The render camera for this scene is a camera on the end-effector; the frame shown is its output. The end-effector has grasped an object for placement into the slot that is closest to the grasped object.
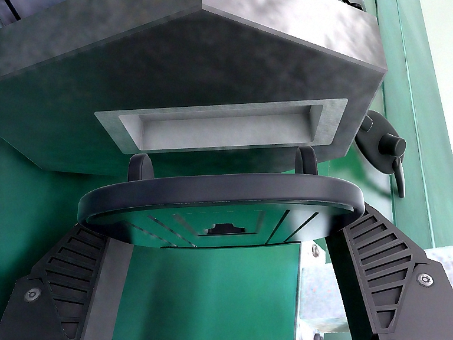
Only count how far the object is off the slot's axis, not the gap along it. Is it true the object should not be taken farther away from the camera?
Yes
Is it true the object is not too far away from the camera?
No
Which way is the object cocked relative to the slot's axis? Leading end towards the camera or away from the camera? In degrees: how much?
8 degrees towards
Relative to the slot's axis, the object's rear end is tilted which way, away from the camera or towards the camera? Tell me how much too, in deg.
8 degrees away
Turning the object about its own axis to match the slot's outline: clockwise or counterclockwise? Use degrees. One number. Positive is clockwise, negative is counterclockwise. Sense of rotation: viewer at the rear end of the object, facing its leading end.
-1
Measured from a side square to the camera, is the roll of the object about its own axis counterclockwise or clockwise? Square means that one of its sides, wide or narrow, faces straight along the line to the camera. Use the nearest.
Counterclockwise
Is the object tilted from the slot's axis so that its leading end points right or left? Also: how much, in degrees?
1 degree left
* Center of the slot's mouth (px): (222, 129)
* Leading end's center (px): (222, 151)
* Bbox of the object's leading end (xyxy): [133, 142, 311, 159]
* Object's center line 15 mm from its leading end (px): (223, 191)
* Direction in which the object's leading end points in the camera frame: [-0.04, -0.96, 0.27]
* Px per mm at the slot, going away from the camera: 1.3
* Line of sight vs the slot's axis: 61 degrees
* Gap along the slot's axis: 7.3 mm
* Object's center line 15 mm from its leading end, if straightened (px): (222, 189)
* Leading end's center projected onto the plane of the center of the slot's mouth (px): (222, 133)
